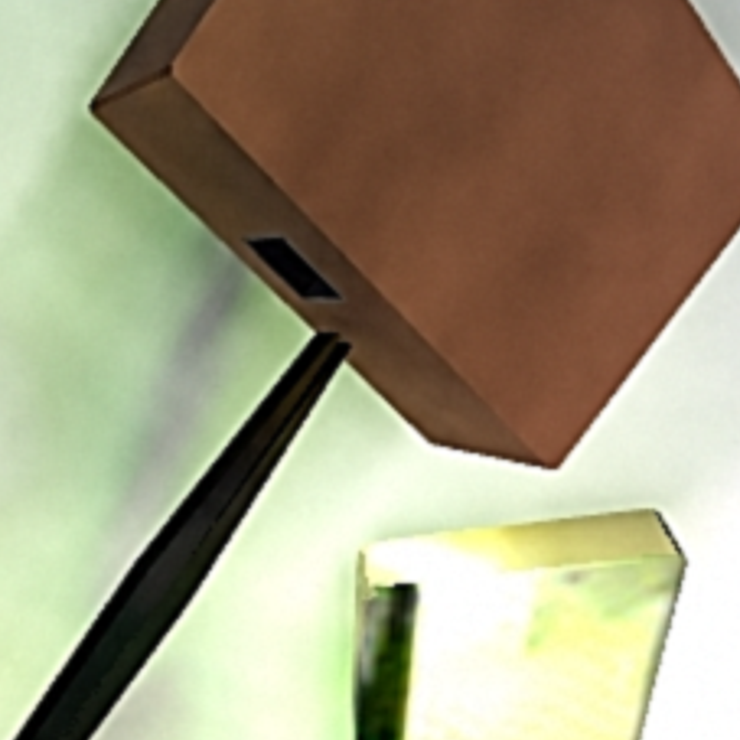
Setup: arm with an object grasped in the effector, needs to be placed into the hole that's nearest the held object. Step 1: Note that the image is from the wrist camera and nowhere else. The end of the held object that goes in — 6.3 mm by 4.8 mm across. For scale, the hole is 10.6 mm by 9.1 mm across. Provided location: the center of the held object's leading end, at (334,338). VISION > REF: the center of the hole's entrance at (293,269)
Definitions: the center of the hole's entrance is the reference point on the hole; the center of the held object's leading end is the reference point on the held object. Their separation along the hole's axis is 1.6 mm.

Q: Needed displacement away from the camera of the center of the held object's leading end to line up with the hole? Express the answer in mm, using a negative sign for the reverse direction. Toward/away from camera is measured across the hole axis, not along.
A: -6.4
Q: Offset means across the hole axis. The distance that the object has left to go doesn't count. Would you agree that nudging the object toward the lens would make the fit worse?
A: No
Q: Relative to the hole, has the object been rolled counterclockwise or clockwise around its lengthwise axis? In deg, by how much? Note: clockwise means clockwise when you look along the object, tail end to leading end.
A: Can't tell exactly from this view: probably between 22 degrees clockwise and 9 degrees counterclockwise. I'd look again from closer, or from another side.
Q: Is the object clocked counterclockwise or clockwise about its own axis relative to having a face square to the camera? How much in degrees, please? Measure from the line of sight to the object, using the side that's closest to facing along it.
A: Unclear from this view: somewhere between 39 degrees clockwise and 9 degrees clockwise. I'd look again from closer, or from another side.
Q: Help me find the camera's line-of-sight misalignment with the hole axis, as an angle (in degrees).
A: 72
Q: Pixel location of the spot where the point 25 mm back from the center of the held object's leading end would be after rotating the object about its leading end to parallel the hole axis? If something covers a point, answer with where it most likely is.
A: (216,503)
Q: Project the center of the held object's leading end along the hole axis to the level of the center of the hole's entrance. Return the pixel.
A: (342,327)
